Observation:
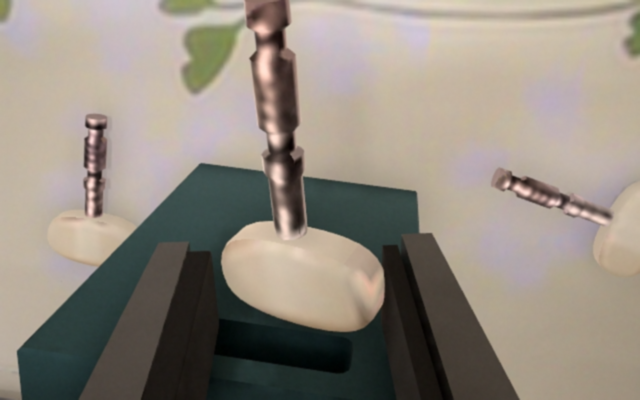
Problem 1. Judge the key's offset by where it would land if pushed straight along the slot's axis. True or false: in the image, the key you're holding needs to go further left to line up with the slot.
True
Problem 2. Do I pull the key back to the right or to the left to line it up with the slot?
left
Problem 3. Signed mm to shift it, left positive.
6.0 mm
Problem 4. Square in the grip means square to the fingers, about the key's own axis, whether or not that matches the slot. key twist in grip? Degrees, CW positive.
+29°
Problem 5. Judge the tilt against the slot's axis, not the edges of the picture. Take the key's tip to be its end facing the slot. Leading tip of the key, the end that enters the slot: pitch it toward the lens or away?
Toward the lens
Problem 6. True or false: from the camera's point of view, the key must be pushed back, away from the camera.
False
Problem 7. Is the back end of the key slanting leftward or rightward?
It slants leftward.
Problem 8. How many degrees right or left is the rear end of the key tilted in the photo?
10° left.
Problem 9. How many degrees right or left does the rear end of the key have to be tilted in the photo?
10° right.
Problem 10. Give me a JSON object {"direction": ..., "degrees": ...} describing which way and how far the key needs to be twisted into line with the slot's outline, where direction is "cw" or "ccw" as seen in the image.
{"direction": "ccw", "degrees": 20}
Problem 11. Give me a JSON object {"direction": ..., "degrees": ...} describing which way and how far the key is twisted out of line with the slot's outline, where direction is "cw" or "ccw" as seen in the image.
{"direction": "cw", "degrees": 20}
